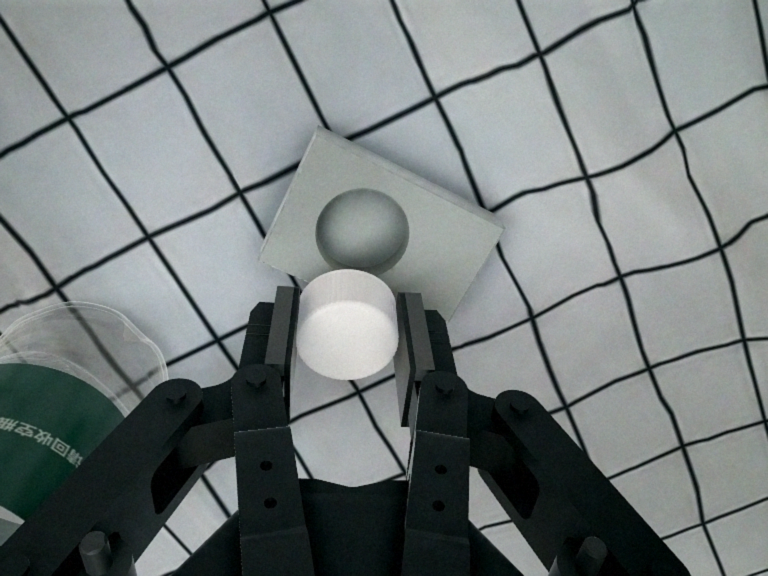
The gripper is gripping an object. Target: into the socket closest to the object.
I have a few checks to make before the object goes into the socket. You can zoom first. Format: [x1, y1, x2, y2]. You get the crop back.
[190, 90, 510, 410]
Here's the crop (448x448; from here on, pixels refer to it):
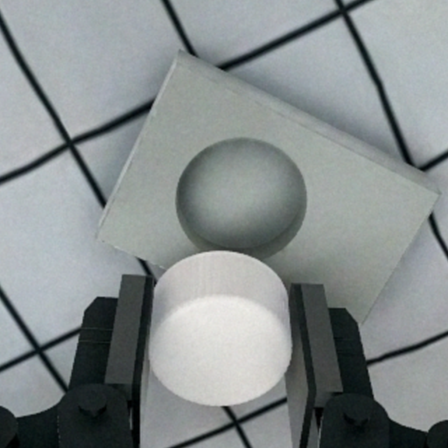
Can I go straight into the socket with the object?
No. Swing the object's tail end 2.0 degrees right and 12.2 degrees towards the camera, pivoting on its leading end. Shift the object 7.2 mm right and 16.7 mm towards the camera. Then slide it straight in.
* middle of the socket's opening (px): (241, 202)
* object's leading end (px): (220, 307)
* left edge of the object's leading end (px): (151, 312)
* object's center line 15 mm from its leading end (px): (220, 350)
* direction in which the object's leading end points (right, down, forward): [-0.05, -0.58, 0.81]
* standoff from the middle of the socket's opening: 23.6 mm
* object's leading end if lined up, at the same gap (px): (246, 236)
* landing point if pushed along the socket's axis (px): (218, 267)
